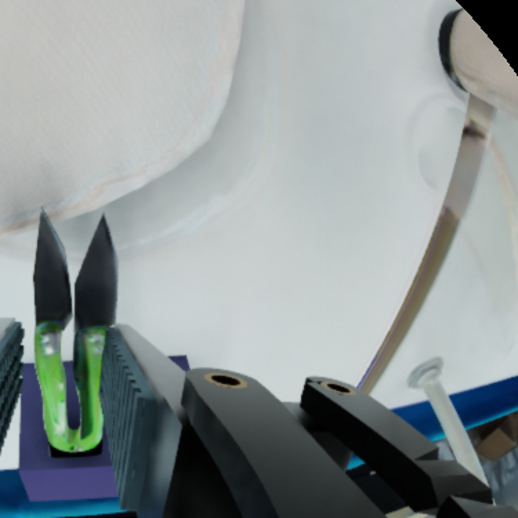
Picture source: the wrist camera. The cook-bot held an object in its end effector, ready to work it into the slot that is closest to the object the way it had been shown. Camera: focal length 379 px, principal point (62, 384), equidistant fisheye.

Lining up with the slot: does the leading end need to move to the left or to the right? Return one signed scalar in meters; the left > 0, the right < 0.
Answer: 0.0000

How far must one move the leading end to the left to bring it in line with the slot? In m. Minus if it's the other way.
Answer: 0.0000

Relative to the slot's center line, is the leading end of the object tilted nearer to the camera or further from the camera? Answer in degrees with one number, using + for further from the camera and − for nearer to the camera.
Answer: -3

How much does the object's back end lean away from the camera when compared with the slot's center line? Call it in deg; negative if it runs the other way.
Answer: 3

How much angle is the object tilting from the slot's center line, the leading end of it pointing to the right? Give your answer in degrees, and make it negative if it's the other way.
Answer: 0

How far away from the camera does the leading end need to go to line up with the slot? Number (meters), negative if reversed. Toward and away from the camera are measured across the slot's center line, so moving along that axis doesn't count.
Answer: 0.0000

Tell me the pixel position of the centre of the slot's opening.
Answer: (75, 448)

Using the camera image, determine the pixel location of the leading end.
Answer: (75, 445)

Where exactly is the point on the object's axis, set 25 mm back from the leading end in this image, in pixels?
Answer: (74, 412)

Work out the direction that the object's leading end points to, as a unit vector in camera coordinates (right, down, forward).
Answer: [0.05, 0.63, 0.78]

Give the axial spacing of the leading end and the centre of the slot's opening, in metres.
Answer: 0.0034

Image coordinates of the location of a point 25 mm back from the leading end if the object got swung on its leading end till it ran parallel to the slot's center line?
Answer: (74, 414)

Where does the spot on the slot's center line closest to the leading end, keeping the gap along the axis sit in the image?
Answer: (75, 445)

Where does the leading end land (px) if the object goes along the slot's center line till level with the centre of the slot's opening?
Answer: (75, 448)
